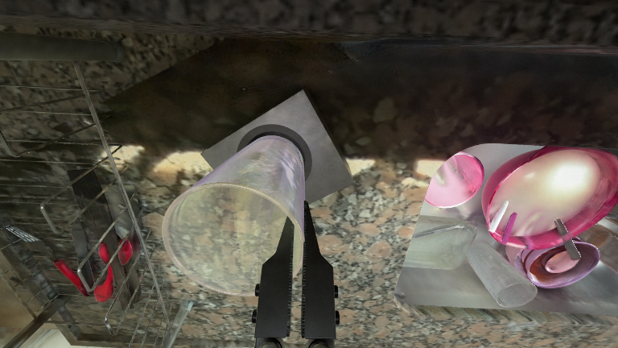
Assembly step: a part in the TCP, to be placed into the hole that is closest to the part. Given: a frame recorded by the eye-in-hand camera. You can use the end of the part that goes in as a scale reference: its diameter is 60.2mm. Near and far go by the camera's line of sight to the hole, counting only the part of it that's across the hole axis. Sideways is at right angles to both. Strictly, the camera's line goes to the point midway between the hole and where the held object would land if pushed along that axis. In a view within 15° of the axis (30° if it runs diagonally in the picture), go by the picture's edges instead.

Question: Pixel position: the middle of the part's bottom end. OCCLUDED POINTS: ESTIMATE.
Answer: [274, 163]
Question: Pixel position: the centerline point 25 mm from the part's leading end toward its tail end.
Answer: [269, 174]
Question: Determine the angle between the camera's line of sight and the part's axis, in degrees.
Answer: 23.8°
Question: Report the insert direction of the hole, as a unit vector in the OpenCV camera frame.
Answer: [0.02, -0.43, 0.90]
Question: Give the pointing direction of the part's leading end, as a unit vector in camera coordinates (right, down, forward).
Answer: [0.03, -0.40, 0.91]
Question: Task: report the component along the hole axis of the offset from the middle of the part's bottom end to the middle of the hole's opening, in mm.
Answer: 13.9 mm
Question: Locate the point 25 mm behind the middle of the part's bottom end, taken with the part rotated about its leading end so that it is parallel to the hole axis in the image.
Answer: [269, 175]
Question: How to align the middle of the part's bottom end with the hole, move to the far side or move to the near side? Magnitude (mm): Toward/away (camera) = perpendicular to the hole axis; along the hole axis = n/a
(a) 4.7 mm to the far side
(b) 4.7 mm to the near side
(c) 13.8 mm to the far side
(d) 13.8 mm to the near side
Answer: a
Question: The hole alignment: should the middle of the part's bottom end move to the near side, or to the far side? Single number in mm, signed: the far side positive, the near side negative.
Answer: 4.7
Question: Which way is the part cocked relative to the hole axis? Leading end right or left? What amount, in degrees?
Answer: Right, 1.3°
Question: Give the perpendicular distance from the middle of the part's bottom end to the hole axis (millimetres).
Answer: 4.8 mm
